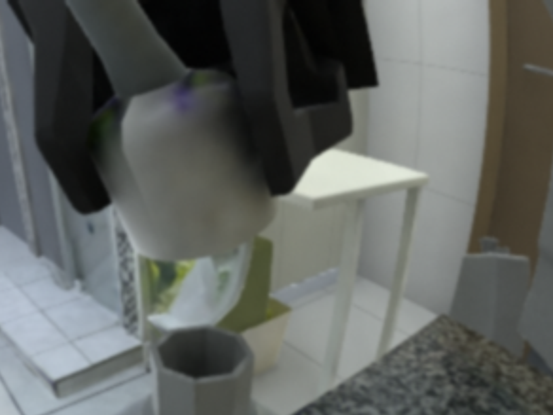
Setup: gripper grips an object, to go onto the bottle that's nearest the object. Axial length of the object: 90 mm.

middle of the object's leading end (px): [202, 216]
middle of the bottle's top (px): [201, 351]
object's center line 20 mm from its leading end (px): [160, 100]
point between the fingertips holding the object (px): [162, 161]
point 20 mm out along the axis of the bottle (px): [202, 251]
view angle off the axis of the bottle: 56°
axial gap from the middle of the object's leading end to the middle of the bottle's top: 26.0 mm
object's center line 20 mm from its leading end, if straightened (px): [196, 91]
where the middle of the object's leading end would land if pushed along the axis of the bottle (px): [203, 350]

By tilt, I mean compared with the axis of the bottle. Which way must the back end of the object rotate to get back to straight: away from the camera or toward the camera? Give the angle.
Away from the camera, 10°

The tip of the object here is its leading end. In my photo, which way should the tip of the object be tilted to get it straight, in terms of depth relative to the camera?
Toward the camera

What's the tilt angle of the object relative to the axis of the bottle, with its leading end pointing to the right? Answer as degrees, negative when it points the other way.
15
